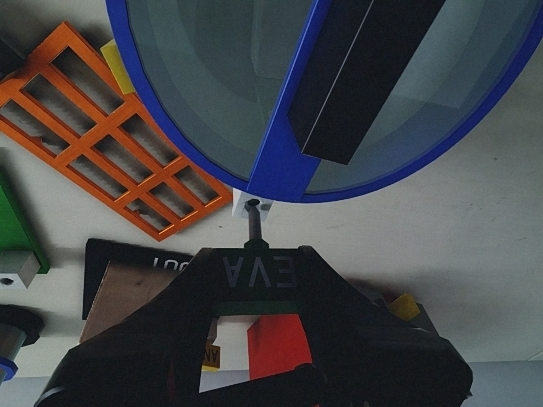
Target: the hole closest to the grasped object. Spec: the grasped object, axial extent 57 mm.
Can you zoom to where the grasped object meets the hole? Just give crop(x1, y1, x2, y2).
crop(190, 190, 290, 290)
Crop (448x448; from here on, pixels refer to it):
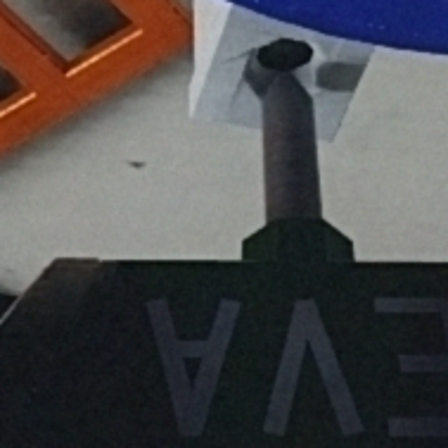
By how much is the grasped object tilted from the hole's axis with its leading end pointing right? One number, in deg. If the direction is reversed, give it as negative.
2
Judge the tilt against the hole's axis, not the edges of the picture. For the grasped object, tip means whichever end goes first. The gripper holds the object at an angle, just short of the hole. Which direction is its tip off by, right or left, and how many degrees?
Right, 2 degrees
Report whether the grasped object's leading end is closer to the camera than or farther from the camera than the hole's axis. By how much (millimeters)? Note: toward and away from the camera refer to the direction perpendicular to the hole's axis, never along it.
0.4 mm farther
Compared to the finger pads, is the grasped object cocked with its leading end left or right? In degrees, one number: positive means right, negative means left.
-2
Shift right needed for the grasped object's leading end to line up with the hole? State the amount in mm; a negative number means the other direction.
0.3
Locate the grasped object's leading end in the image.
(285, 76)
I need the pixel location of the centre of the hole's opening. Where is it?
(287, 70)
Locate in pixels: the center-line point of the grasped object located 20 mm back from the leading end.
(293, 202)
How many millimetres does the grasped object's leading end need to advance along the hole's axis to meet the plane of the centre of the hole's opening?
0.7 mm
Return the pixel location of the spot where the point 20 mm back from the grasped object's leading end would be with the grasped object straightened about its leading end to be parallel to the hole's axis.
(298, 203)
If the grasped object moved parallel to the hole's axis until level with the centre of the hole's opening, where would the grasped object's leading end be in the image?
(285, 73)
